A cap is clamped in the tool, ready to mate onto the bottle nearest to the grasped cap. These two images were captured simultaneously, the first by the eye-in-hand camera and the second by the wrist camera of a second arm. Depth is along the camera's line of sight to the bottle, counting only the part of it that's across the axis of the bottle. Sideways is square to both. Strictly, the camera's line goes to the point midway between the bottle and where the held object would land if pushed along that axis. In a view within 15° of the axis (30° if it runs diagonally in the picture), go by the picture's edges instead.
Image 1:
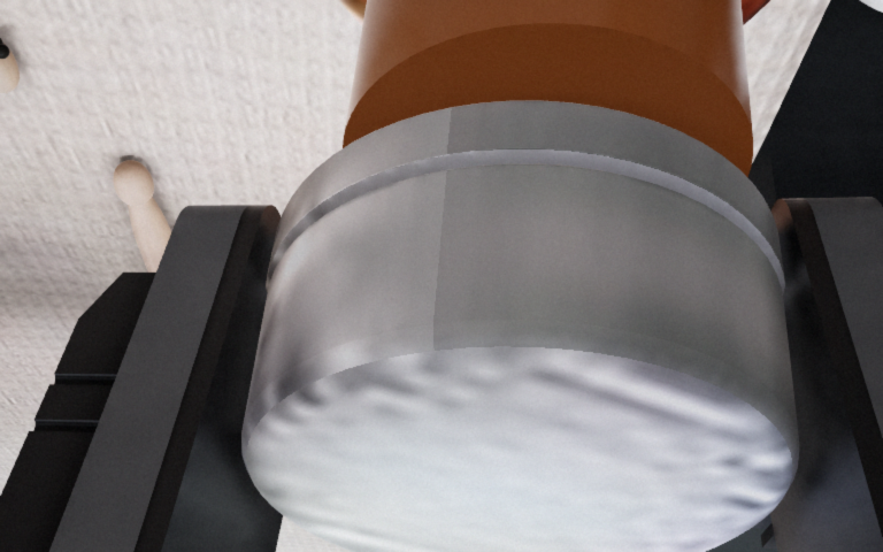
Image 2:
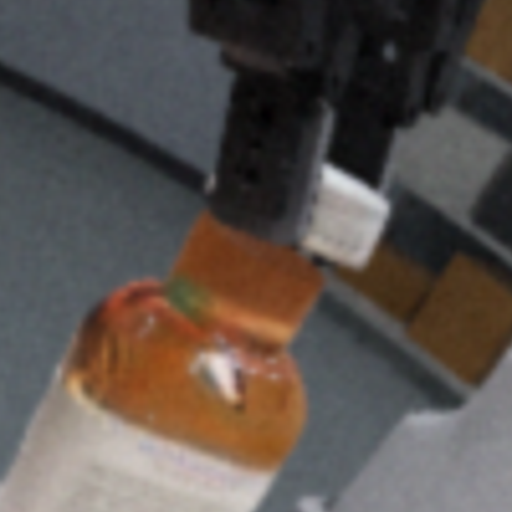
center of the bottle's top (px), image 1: (543,171)
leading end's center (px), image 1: (521,276)
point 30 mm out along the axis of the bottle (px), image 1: (541,519)
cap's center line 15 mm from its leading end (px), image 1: (521,441)
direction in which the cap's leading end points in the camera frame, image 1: [0.05, -0.81, 0.58]
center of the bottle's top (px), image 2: (263,246)
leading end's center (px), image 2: (285,227)
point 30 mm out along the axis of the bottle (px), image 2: (314,154)
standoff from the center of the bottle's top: 8.5 mm
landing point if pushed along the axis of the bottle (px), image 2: (271,252)
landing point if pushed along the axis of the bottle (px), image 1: (523,192)
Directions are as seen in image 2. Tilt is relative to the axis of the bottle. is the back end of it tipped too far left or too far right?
left
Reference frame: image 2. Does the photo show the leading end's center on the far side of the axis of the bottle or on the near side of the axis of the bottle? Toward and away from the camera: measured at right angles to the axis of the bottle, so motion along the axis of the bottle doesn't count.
near side
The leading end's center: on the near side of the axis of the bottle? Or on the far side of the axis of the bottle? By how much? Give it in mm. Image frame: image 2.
near side, 2.7 mm
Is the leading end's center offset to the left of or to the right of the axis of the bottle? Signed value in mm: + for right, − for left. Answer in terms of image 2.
2.3
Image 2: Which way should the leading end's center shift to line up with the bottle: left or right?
left
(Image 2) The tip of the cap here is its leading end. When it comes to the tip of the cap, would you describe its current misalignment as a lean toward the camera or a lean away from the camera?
Toward
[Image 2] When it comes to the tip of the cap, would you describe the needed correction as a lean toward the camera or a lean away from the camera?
Away
